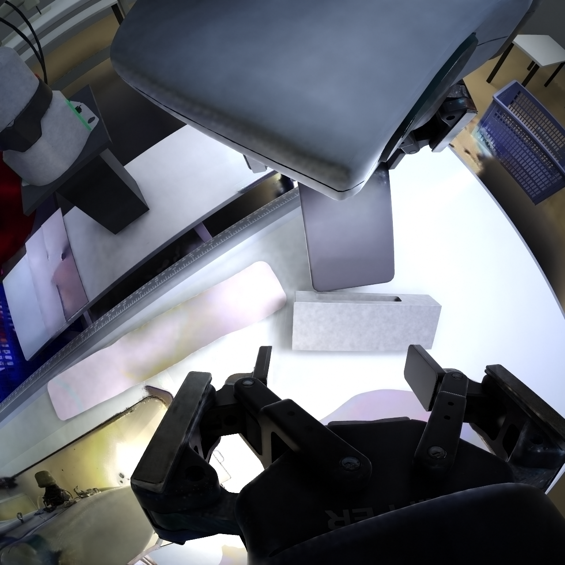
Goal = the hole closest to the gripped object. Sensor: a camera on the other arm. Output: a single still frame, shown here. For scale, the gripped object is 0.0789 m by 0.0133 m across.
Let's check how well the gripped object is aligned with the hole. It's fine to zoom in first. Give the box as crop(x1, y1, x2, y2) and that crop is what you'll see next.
crop(290, 180, 440, 330)
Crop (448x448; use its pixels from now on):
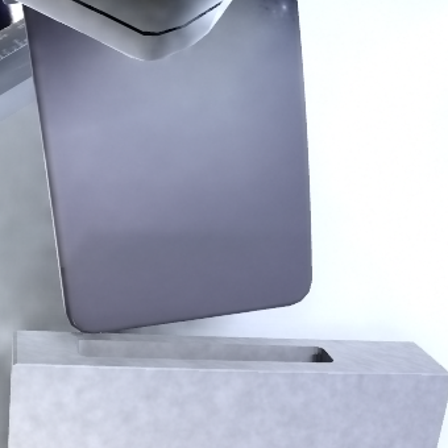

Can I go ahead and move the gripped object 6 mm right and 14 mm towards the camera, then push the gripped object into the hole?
Not yet. Tilt the gripped object's tail end 8.7° right and 6.5° away from the camera, pivoting on its leading end. Then make that move, and guide it straight in.
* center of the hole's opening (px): (207,351)
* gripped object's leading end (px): (190,314)
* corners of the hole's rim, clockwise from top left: (75,339), (321,346), (336,362), (78,356)
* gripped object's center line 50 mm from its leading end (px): (178,159)
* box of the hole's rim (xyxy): [75, 339, 336, 362]
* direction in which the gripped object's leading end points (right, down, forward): [0.15, 0.92, 0.37]
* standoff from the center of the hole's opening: 7 mm
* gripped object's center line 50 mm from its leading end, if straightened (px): (204,156)
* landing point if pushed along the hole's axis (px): (188,334)
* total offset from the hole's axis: 15 mm
